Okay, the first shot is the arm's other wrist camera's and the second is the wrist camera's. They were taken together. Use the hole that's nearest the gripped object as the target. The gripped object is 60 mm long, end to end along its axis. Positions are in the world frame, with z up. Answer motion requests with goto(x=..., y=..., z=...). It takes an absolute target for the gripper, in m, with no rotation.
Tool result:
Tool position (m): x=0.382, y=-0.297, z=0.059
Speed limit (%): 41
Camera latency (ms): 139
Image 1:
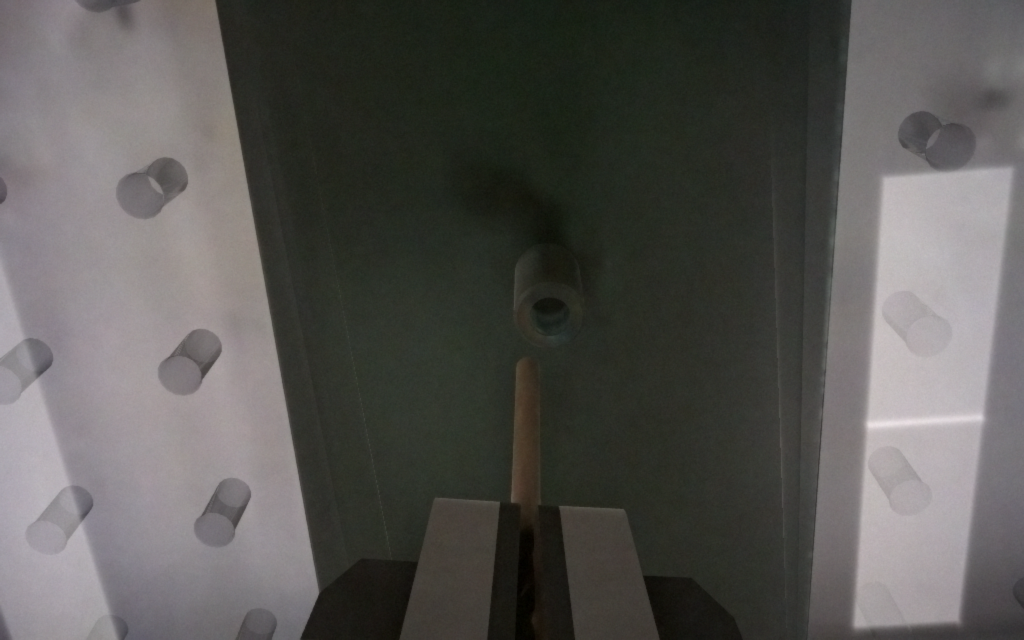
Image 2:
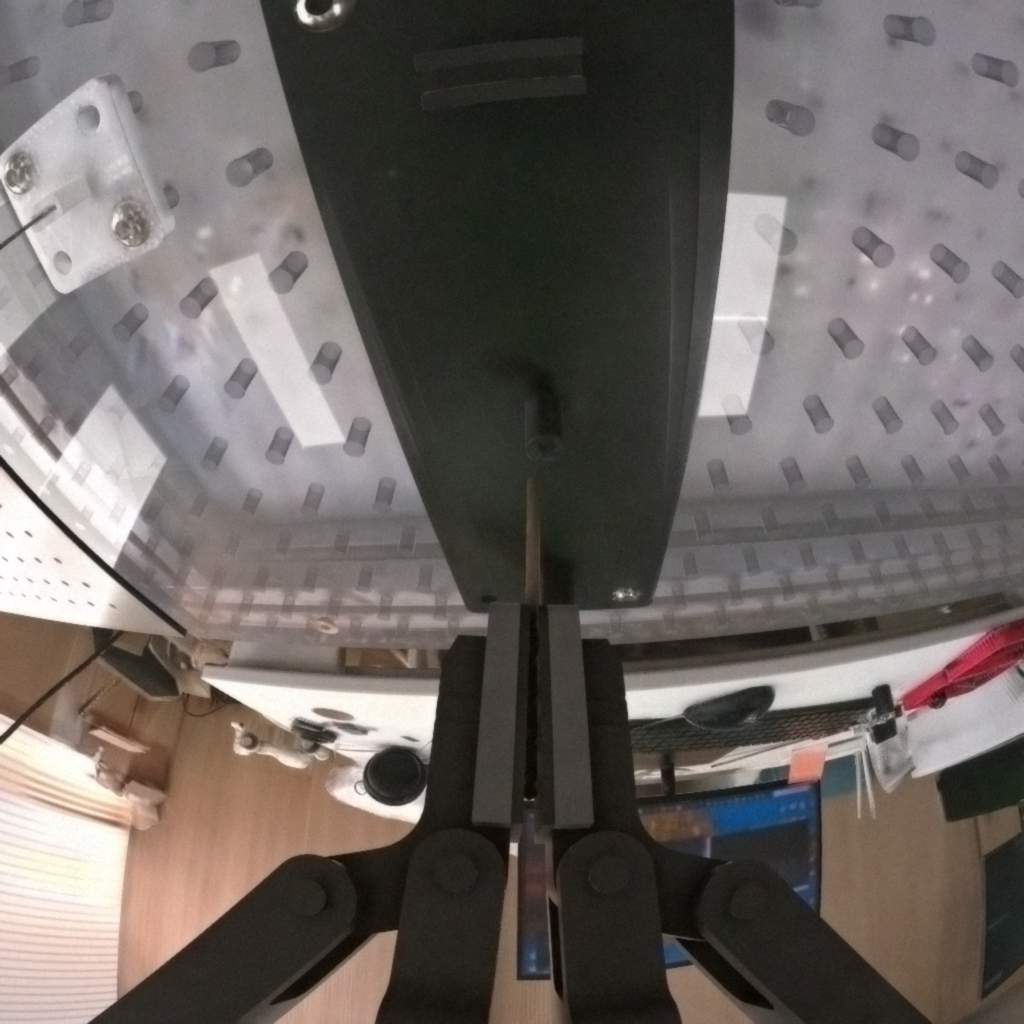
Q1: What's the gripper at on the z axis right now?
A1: 0.059

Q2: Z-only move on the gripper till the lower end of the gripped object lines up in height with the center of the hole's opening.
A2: goto(x=0.382, y=-0.297, z=0.055)

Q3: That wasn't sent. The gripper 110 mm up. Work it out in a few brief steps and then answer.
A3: Now at x=0.382, y=-0.297, z=0.059
Move by x=0.000, y=0.000, z=0.110
x: 0.382 + 0.000 = 0.382
y: -0.297 + 0.000 = -0.297
z: 0.059 + 0.110 = 0.169
Answer: goto(x=0.382, y=-0.297, z=0.169)
